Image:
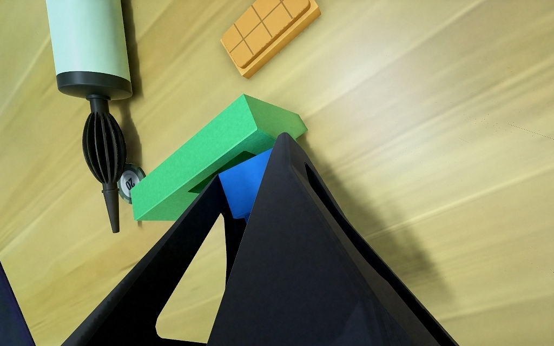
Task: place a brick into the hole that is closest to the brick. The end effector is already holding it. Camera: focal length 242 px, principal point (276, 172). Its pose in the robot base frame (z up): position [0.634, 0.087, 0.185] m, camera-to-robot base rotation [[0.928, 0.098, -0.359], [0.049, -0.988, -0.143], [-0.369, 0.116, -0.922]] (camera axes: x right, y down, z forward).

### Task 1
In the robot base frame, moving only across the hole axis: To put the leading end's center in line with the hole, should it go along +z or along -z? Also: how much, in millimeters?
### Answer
-z, 2.8 mm
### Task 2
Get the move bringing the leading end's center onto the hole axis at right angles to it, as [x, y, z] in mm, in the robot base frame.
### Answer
[-14.4, -11.5, -2.8]
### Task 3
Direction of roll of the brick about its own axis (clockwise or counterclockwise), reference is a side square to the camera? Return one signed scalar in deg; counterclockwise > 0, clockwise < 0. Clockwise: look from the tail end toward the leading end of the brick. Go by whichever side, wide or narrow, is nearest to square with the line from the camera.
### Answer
12
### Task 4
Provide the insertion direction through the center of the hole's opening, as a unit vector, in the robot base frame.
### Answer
[-0.55, 0.77, -0.33]
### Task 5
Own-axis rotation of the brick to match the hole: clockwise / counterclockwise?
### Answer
Counterclockwise
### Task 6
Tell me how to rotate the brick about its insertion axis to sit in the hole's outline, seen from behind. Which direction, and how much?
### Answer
Counterclockwise, 15 degrees
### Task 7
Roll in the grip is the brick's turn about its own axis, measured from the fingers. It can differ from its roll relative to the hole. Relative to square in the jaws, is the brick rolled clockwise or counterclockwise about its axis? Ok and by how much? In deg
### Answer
Clockwise, 15 degrees
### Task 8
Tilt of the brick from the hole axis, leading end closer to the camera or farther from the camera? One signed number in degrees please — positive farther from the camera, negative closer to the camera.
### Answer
-8
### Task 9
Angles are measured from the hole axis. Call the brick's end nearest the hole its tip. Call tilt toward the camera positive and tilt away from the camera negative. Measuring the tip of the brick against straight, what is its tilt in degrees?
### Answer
+8°
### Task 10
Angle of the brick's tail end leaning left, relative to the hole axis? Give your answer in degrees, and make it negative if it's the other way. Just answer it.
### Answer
-1
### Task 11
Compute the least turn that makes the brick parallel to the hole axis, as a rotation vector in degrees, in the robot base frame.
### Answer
[-7, -4, 3]
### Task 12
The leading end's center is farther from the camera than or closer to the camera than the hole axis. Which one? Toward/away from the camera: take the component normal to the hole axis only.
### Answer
Closer
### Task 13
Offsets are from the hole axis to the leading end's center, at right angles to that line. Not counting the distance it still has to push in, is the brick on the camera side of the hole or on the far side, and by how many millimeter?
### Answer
On the camera side, 12.3 mm.
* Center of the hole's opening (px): (229, 176)
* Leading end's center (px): (258, 161)
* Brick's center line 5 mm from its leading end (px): (262, 172)
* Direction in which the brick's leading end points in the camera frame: [-0.37, -0.89, 0.26]
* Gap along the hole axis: 4.0 mm
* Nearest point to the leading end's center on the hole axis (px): (232, 183)
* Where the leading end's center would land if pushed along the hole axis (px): (255, 154)
